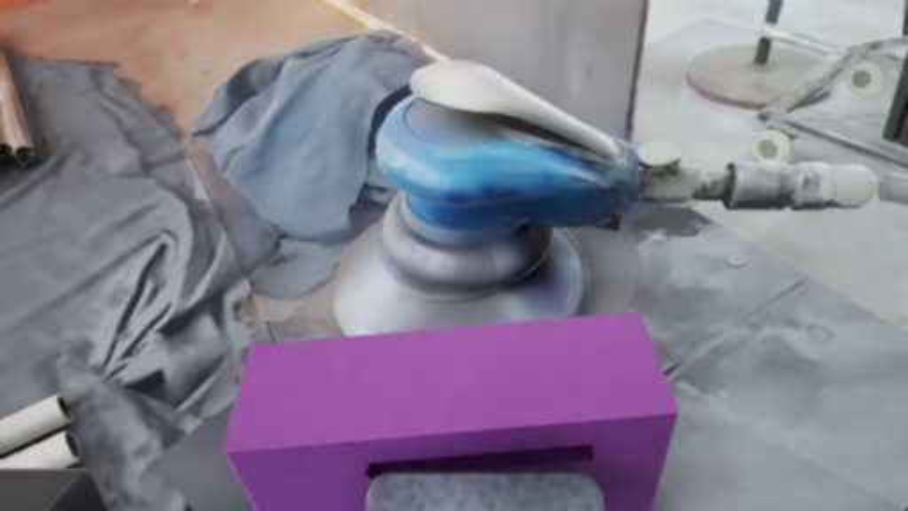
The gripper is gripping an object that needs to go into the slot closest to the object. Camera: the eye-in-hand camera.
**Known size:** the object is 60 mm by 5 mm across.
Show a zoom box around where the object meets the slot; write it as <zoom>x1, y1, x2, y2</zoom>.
<zoom>240, 31, 720, 511</zoom>
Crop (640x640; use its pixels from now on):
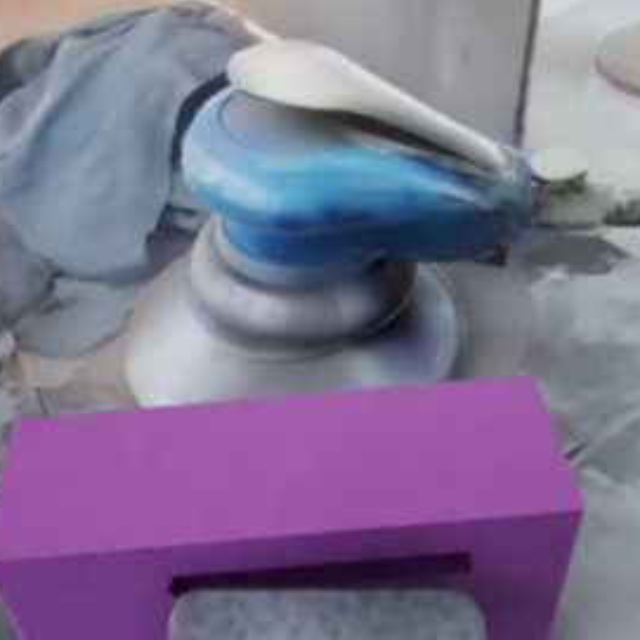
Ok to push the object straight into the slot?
No. Swing the object's back end 5 deg right and 10 deg towards the camera, pivoting on its leading end. Then guide it straight in.
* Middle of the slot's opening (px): (323, 574)
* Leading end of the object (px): (324, 585)
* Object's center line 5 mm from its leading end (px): (324, 611)
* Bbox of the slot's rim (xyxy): [163, 550, 479, 597]
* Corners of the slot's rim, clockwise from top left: (163, 577), (479, 550), (476, 571), (169, 597)
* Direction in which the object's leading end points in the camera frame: [0.01, -0.77, 0.63]
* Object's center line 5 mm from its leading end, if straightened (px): (326, 609)
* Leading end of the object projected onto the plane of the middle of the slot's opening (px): (323, 574)
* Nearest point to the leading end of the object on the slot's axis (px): (324, 585)
